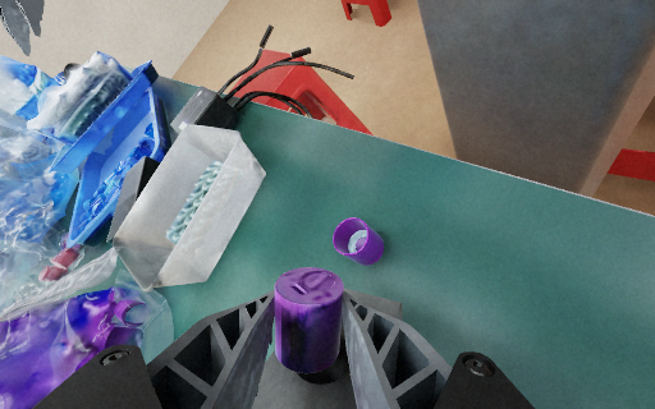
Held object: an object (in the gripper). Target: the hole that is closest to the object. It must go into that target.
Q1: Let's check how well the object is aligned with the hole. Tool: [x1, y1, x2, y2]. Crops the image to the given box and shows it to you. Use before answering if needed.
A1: [240, 230, 400, 390]
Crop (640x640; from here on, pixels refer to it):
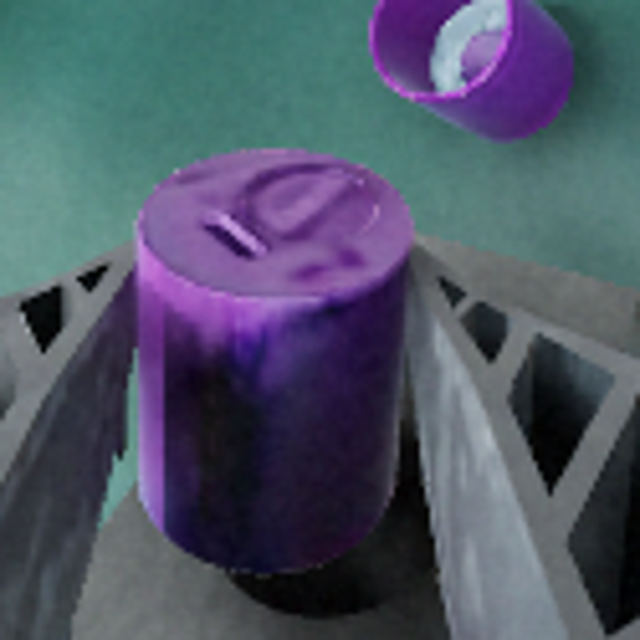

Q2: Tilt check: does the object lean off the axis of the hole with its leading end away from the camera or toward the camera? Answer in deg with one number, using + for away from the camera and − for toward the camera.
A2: -7

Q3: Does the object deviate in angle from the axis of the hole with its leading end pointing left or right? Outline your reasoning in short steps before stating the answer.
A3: Leading end at (268, 464)
30 mm back along its center line: (276, 215)
If it were straight, that would be at (214, 250)
The difference has a component of 68.3 px right
At about 10.4 px/mm, that's 68.3 / 10.4 = 6.6 mm
Its rear end leans asin(6.6 / 30) = 13° that way, so its leading end points left
Final answer: left
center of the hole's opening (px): (334, 478)
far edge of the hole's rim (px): (307, 373)
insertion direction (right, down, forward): [0.14, 0.90, 0.41]
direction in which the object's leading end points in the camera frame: [-0.05, 0.97, 0.25]
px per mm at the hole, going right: 9.3
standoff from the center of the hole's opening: 3.9 mm
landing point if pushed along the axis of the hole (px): (274, 488)
